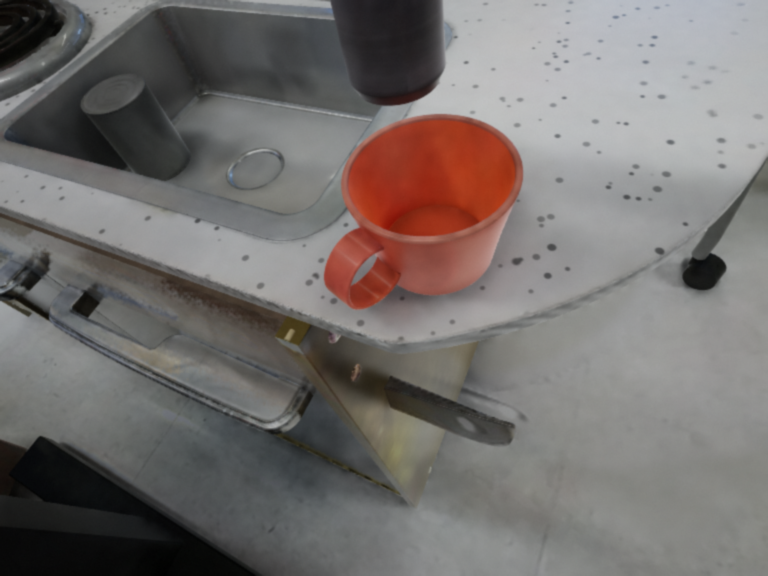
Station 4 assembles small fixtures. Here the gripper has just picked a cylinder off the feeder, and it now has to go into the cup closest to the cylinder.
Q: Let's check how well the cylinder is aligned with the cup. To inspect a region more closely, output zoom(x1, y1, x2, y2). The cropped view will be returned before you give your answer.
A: zoom(240, 0, 660, 420)
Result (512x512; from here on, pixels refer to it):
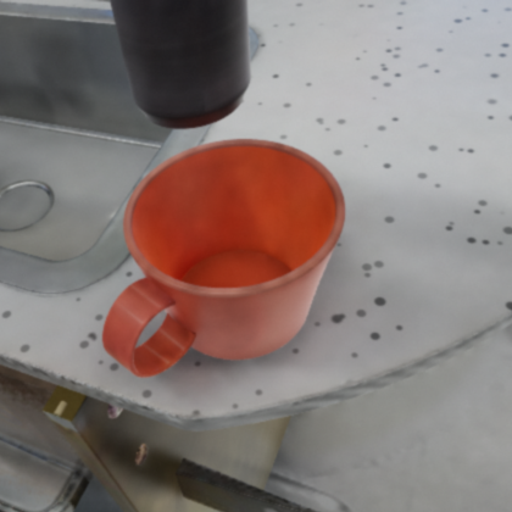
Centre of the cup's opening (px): (230, 207)
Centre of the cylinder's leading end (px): (193, 99)
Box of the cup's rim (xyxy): [131, 142, 336, 286]
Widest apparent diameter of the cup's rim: 206 px
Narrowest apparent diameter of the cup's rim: 142 px
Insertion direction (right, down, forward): [0.14, 0.54, 0.83]
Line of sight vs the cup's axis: 48°
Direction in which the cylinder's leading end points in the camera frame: [0.16, 0.58, 0.80]
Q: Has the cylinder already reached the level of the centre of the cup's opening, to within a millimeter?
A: No
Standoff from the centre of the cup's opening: 26 mm
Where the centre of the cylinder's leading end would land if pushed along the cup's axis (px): (203, 187)
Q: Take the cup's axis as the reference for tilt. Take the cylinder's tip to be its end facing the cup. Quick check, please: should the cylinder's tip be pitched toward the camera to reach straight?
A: No
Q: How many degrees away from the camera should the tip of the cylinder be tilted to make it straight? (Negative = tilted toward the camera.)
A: 3°
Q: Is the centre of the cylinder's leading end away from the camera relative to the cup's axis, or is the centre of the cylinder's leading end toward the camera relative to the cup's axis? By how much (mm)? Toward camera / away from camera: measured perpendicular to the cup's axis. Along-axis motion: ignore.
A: Away, 9 mm
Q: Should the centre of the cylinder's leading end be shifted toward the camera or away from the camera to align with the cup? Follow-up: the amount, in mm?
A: Toward, 9 mm
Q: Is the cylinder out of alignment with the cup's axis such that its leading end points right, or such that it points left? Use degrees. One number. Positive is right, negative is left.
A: 1
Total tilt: 3°
